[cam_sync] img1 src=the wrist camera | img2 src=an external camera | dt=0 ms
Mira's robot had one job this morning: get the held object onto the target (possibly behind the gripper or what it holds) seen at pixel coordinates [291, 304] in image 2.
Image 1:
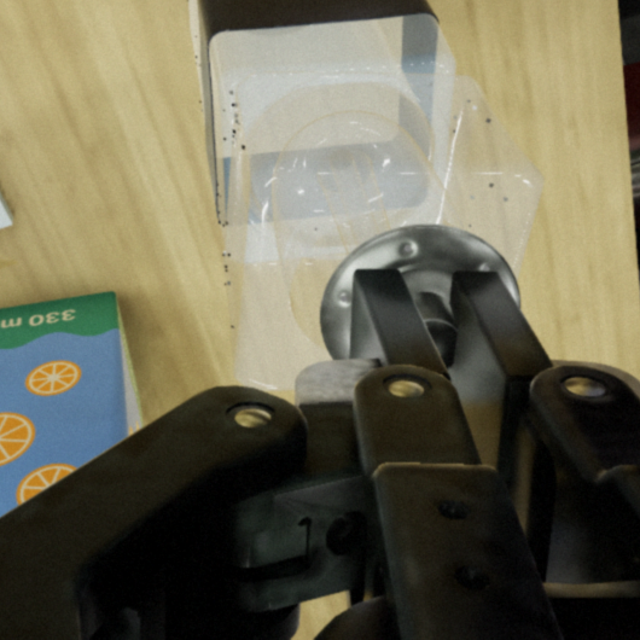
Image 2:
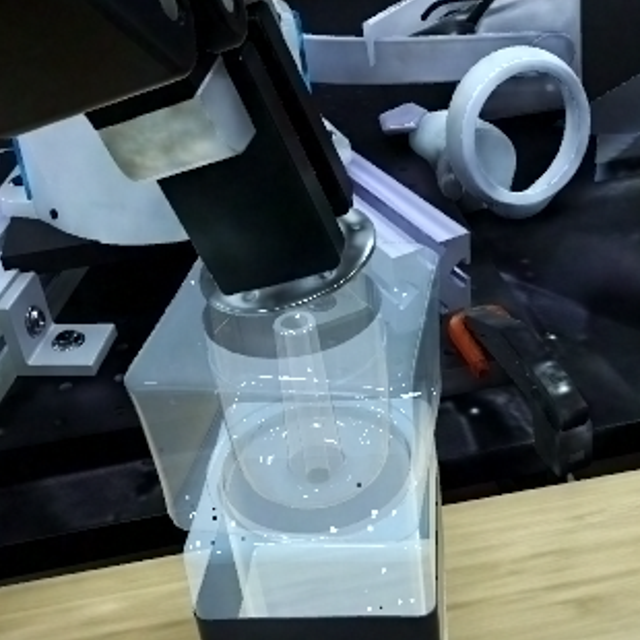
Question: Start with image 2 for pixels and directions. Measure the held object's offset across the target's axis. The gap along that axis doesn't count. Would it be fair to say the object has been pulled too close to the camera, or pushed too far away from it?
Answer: pushed
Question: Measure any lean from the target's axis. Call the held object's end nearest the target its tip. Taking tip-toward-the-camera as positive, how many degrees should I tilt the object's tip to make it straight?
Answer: 3 degrees
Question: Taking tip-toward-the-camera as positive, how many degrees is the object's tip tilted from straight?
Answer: -3 degrees
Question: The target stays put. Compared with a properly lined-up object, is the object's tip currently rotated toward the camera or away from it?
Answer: The tip is rotated 3° away from the camera.
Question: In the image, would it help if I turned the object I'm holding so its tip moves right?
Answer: No
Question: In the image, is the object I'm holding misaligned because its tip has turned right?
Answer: Yes
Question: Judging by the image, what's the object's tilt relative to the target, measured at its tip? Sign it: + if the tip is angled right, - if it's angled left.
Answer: 10°
